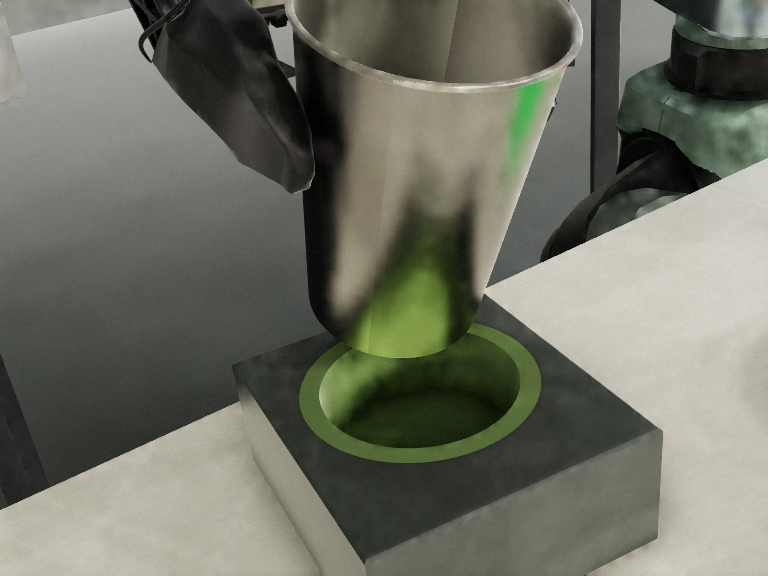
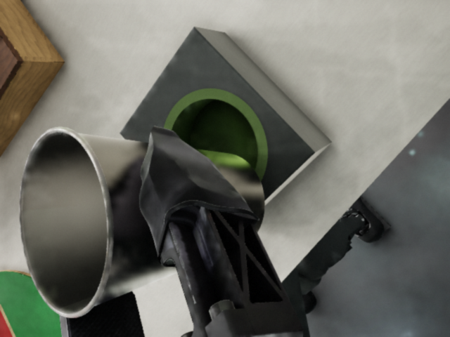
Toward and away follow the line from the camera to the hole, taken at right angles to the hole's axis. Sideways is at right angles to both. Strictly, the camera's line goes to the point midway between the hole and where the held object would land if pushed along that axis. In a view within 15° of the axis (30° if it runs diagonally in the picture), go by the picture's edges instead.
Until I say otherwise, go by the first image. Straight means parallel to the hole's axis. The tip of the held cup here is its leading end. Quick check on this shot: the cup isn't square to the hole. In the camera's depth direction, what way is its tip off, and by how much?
Away from the camera, 14°
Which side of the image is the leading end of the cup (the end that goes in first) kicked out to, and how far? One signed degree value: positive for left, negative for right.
11°
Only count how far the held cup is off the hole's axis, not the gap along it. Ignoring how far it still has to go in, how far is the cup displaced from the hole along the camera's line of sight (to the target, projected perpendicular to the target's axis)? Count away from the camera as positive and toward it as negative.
+25 mm
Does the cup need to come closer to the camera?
Yes.
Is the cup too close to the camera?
No.
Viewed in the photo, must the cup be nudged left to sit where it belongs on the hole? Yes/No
No
